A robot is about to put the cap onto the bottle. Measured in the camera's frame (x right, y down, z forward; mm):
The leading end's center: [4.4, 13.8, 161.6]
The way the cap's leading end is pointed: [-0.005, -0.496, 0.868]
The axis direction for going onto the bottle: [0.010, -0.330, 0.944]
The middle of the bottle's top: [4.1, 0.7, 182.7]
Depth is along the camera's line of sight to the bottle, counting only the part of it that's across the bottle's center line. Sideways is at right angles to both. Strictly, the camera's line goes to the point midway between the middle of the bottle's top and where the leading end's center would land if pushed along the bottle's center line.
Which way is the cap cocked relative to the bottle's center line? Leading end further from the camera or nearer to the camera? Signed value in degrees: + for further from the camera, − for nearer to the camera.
-10
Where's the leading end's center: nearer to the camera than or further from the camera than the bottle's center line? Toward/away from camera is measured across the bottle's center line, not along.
further
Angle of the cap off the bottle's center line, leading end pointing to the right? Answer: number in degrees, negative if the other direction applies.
0
